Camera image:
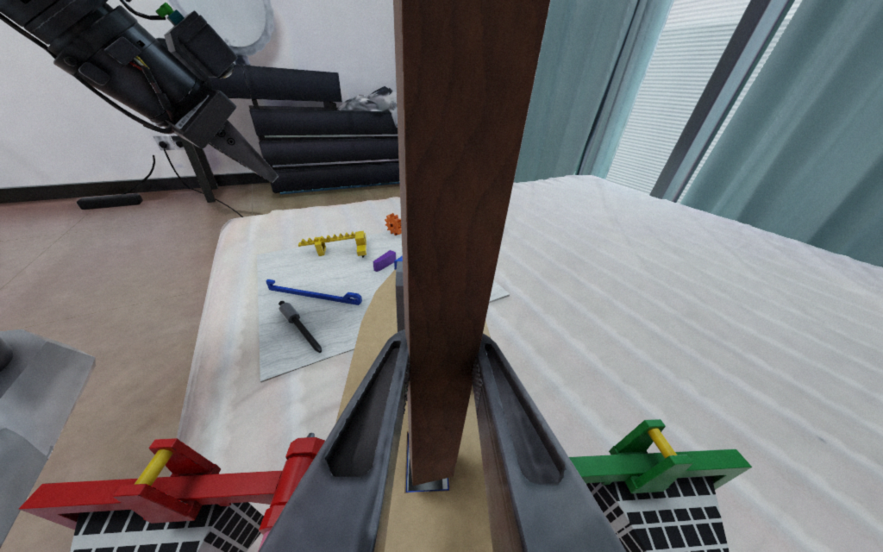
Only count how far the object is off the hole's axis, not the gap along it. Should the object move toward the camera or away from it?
away
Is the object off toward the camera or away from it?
toward
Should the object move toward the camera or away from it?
away
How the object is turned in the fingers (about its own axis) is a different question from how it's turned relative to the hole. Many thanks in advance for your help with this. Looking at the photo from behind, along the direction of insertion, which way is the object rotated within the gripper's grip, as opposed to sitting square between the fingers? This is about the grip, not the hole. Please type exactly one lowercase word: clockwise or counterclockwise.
counterclockwise
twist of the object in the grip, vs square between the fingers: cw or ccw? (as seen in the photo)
ccw
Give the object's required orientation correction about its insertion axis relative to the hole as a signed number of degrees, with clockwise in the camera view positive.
8°
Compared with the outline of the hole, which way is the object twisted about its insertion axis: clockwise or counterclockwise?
It's twisted counterclockwise.
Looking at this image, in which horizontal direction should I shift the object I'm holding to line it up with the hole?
To the left.
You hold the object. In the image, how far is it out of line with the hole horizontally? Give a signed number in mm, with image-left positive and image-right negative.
-1.6 mm
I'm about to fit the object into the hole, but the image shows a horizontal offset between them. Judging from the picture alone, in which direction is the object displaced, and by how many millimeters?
Right, 1.6 mm.
